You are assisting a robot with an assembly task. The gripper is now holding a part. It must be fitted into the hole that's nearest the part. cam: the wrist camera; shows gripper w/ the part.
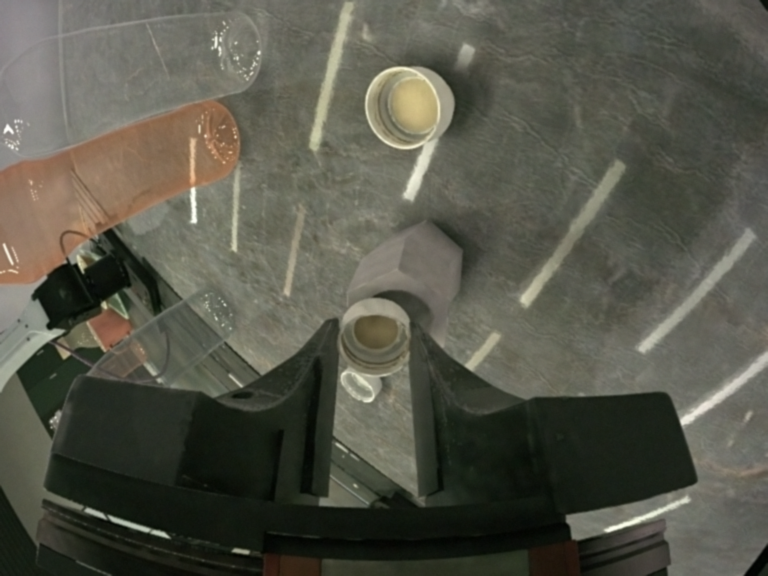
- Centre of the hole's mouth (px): (397, 321)
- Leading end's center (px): (376, 328)
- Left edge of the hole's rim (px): (362, 312)
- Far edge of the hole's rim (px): (390, 347)
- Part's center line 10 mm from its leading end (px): (375, 340)
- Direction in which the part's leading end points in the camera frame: [0.00, -0.40, 0.92]
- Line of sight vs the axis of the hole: 35°
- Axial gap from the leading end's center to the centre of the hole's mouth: 4.4 mm
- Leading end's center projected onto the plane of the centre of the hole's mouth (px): (377, 322)

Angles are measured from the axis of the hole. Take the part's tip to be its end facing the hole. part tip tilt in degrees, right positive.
-7

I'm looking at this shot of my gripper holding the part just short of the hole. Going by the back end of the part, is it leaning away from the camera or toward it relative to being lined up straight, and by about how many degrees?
Toward the camera, 7°

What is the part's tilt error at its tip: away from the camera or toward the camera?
The tip is off by 7° away from the camera.

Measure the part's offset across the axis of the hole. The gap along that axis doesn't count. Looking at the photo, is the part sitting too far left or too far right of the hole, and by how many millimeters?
Too far left, 7.9 mm

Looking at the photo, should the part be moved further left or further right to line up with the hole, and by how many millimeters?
Further right, 7.9 mm

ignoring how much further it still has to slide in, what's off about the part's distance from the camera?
it's too far
